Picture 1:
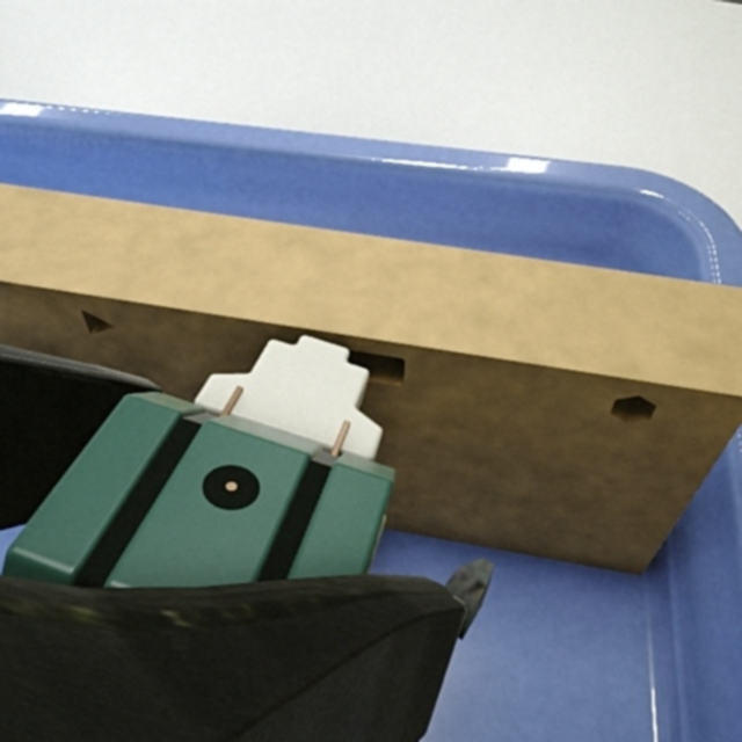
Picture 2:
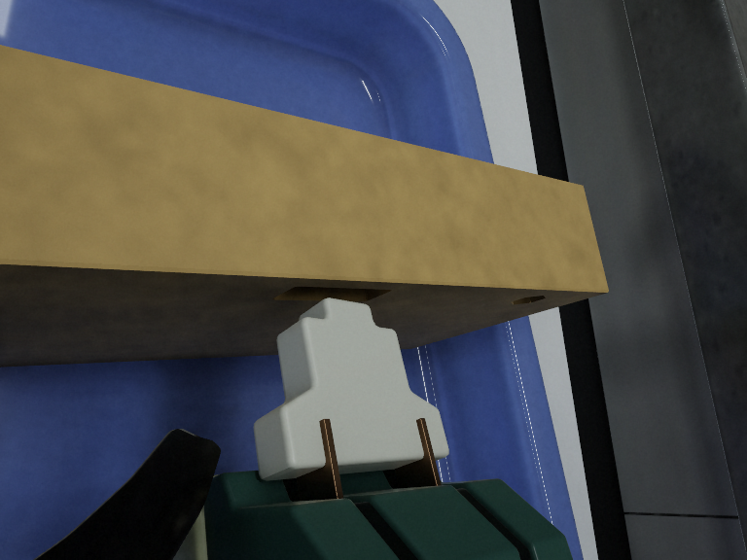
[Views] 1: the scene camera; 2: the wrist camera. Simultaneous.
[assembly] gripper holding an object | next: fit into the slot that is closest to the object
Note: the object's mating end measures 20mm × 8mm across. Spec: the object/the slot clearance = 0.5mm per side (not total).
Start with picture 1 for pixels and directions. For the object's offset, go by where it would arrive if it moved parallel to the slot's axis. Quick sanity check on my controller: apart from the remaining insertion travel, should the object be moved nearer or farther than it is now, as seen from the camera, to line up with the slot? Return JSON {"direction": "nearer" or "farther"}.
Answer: {"direction": "farther"}
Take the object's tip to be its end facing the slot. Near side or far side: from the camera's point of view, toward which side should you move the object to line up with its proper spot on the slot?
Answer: Far side
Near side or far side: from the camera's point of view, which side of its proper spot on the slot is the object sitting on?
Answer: Near side
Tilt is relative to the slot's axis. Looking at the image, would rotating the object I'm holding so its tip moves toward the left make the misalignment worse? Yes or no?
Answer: No
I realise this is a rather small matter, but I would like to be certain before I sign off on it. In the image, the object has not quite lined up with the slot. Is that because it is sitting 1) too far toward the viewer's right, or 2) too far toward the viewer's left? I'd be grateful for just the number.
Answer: 2
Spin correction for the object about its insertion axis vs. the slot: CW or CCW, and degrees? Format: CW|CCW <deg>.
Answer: CCW 8
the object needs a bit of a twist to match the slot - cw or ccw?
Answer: ccw
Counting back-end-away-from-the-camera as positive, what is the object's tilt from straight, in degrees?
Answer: -11 degrees
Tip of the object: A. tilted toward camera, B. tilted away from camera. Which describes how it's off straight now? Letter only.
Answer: B
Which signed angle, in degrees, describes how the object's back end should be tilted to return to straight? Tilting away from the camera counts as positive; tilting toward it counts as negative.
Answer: +11°
